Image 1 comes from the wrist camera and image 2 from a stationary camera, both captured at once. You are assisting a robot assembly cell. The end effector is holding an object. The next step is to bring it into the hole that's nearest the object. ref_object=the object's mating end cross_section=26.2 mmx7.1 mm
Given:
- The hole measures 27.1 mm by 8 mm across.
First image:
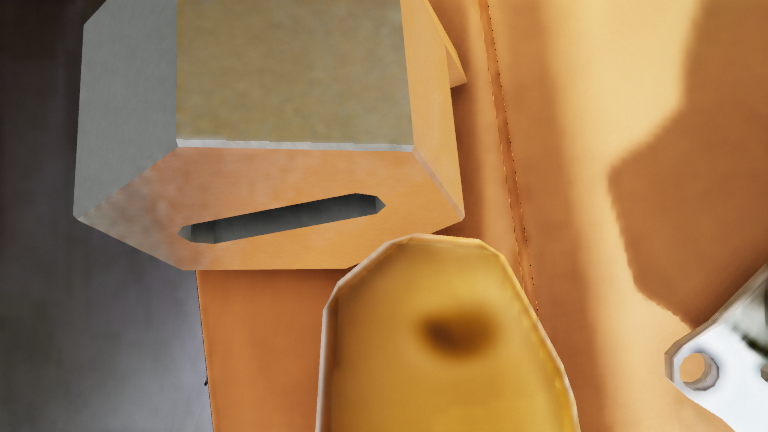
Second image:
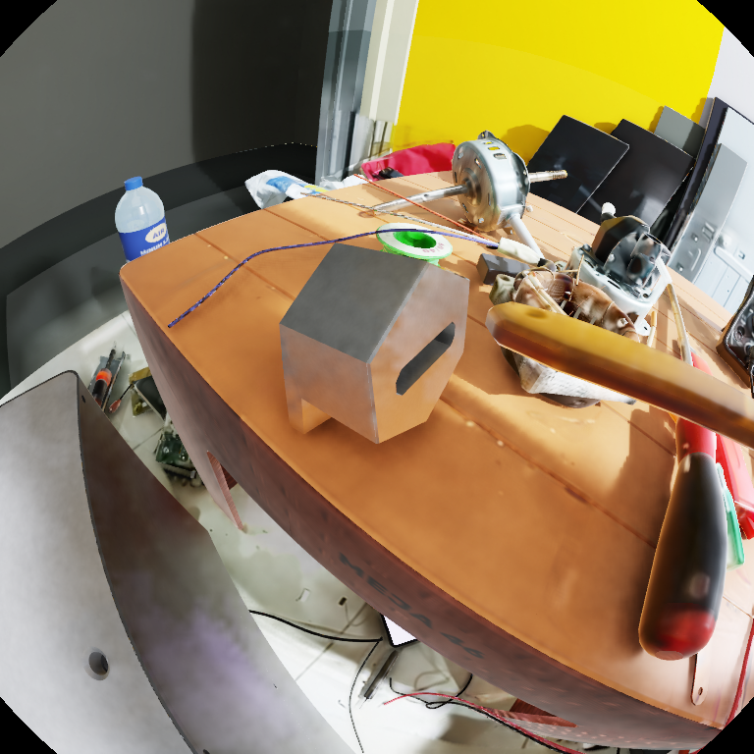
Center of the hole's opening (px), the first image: (279, 220)
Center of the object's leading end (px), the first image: (423, 236)
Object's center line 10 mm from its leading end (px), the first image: (434, 324)
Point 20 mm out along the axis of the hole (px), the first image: (284, 379)
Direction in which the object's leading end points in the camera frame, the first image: [-0.10, -0.93, 0.35]
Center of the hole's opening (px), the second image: (428, 356)
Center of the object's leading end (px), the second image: (489, 313)
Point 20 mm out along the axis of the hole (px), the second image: (504, 387)
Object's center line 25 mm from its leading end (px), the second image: (578, 345)
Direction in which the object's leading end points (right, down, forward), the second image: [-0.79, -0.36, 0.49]
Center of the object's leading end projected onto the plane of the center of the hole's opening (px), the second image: (465, 306)
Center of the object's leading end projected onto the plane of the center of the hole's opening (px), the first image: (418, 177)

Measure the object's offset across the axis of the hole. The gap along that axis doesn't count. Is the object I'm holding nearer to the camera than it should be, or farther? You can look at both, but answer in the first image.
It's nearer than it should be.

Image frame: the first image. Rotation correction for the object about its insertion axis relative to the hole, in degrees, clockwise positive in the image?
-13

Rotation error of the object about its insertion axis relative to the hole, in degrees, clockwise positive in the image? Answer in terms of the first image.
+13

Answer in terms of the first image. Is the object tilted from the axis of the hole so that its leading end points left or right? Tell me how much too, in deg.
Left, 1°

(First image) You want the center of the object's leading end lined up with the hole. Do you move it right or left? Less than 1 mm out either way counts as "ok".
Left

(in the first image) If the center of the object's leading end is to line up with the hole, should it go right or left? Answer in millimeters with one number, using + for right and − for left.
-16.9

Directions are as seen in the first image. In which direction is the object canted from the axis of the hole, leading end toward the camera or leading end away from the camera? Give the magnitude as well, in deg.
0°

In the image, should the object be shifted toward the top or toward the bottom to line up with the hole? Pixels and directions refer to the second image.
Toward the bottom

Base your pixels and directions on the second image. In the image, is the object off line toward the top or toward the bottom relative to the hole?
Toward the top
